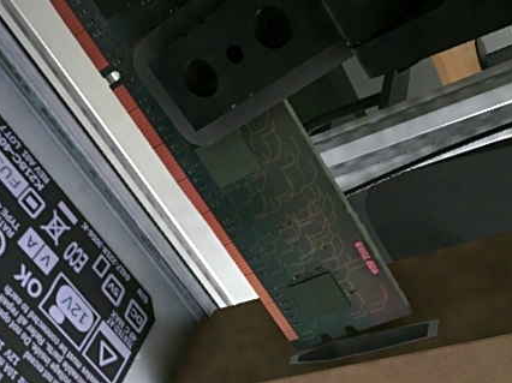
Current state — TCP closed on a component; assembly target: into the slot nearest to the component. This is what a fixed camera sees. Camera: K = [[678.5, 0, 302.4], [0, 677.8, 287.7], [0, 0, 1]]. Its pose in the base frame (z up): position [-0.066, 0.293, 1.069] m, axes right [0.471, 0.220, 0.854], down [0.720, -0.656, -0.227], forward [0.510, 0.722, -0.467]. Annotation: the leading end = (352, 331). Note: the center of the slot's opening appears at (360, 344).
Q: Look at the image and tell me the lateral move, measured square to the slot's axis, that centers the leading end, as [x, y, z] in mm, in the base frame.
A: [0.0, -0.2, 0.0]

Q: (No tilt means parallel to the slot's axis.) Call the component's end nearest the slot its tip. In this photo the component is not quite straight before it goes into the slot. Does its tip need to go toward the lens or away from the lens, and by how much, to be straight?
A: Away from the lens, 9.7°

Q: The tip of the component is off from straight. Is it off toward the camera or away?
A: toward

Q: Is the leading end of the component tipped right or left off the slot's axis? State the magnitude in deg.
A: 0.8° right

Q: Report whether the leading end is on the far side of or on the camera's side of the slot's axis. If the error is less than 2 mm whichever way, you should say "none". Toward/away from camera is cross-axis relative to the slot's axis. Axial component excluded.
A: none

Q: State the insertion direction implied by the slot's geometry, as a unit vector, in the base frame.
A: [1.00, 0.00, 0.00]
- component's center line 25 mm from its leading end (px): (294, 243)
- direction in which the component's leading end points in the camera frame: [0.52, 0.78, 0.36]
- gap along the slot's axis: 4.3 mm
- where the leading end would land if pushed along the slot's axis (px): (360, 344)
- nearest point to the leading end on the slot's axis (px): (351, 331)
